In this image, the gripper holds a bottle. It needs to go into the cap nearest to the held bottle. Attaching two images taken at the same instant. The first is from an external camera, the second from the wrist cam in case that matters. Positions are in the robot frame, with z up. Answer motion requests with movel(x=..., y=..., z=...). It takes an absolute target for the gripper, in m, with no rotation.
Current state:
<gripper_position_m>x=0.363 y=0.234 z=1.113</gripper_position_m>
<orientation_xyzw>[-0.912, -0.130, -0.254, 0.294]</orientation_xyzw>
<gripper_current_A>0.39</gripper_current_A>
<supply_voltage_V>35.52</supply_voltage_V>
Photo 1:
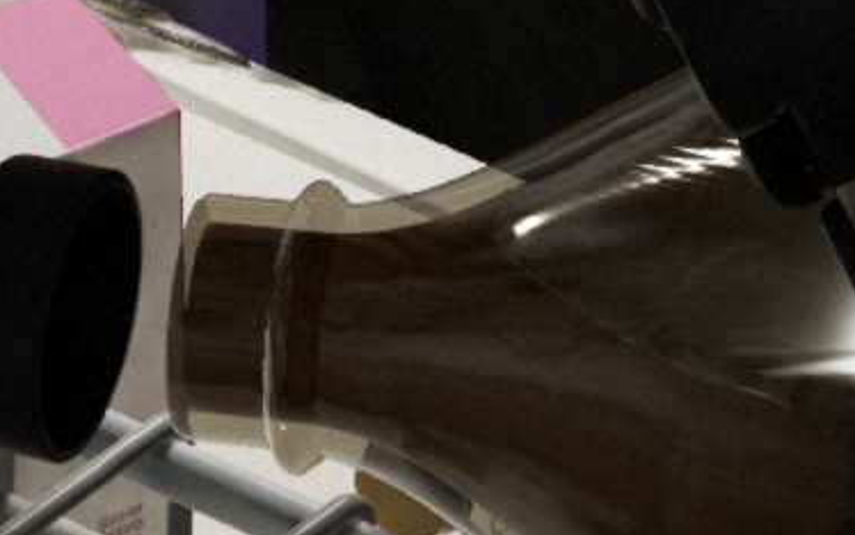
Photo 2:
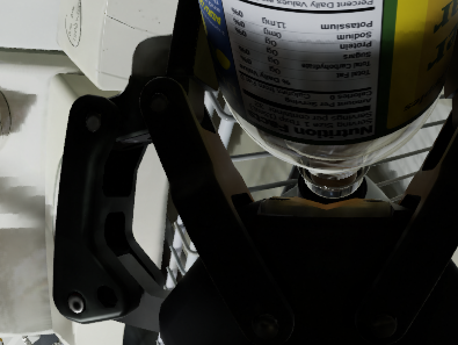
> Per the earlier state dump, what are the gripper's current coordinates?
x=0.363 y=0.234 z=1.113
